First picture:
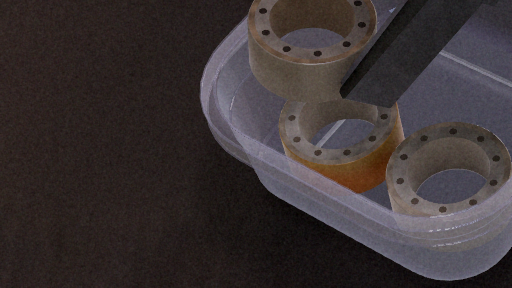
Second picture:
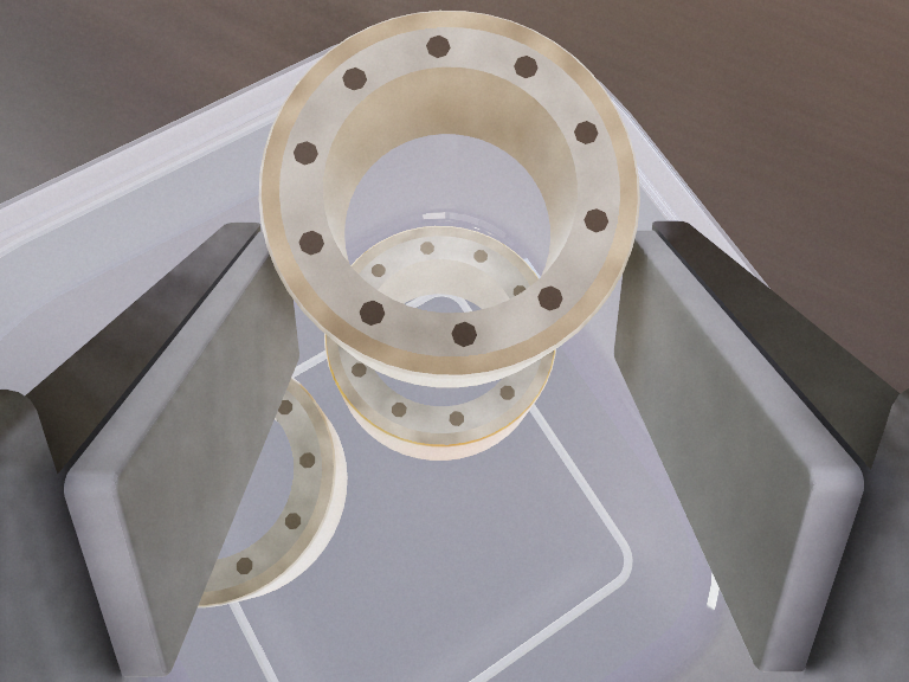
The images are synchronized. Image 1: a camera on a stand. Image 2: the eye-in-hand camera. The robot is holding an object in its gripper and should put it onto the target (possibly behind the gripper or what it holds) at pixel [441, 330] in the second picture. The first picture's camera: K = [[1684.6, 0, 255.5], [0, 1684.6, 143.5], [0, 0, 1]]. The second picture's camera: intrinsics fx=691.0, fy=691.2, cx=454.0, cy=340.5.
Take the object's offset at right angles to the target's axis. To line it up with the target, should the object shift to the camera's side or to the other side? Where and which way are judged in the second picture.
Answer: the camera's side

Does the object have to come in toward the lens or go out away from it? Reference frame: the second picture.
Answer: in

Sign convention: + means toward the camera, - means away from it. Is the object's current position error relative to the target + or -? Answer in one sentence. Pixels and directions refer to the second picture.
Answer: The error is -.

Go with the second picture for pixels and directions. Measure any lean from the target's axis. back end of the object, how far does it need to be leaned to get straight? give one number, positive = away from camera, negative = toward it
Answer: +10°

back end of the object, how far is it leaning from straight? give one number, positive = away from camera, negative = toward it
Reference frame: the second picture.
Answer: -10°
